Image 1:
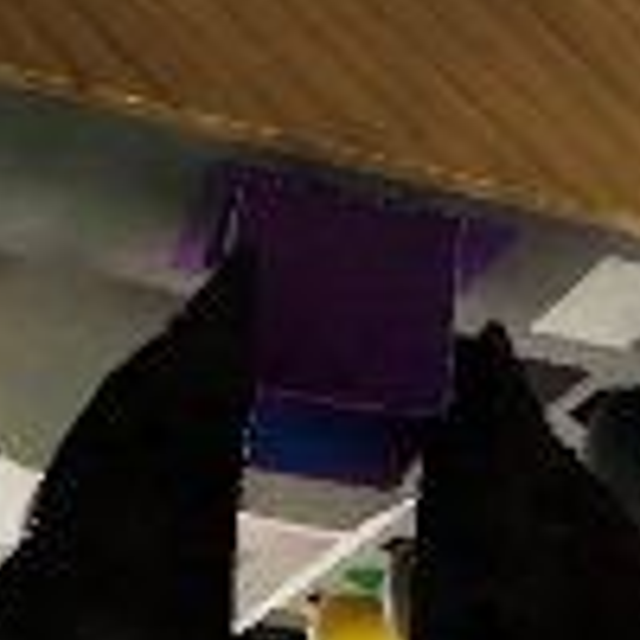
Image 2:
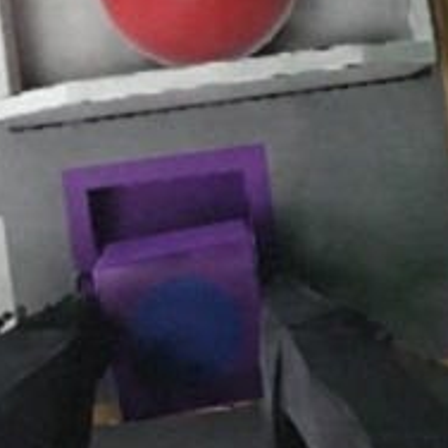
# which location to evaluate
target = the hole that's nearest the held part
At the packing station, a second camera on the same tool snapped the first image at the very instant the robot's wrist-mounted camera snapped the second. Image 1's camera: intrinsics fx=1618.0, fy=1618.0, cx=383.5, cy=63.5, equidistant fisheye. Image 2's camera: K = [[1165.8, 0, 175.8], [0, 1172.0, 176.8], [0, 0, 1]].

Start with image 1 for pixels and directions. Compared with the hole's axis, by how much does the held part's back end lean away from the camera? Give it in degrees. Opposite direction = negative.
-5
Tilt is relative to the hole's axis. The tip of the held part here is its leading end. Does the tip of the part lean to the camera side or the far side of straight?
It leans to the far side, by 5°.
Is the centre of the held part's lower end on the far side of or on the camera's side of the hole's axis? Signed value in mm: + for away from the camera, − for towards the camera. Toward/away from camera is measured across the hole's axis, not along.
-7
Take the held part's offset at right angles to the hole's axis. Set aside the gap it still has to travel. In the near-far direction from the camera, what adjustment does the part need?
Move it farther from the camera.
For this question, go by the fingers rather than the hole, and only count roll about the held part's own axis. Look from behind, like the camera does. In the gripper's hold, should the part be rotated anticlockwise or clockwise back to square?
It should be rotated clockwise by 11 degrees.
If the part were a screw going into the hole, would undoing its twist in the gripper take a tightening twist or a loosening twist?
It would take a tightening twist of 11 degrees.
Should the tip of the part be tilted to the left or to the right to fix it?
The tip should be tilted to the right.
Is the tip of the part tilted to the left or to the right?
The tip is tilted to the left.
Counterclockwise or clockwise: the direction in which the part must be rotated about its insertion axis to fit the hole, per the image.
clockwise
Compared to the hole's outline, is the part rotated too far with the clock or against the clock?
against
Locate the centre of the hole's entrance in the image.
(333, 250)
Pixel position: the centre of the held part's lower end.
(334, 243)
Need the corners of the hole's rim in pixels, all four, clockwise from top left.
(241, 178), (482, 235), (412, 312), (198, 263)
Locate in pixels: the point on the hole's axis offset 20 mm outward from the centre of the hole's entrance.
(305, 427)
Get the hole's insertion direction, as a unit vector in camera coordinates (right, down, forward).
[0.13, -0.86, 0.49]
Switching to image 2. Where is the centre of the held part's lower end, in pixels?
(188, 301)
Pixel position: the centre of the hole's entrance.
(175, 259)
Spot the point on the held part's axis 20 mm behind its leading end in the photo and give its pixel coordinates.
(187, 329)
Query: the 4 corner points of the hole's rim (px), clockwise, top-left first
(85, 188), (247, 169), (265, 330), (103, 348)
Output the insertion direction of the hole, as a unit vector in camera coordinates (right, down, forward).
[0.01, 0.01, 1.00]
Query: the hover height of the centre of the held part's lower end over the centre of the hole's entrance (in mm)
2 mm
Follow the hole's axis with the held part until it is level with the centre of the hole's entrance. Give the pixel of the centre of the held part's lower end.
(188, 299)
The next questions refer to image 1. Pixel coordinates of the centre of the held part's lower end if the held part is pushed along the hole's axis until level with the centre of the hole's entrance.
(337, 226)
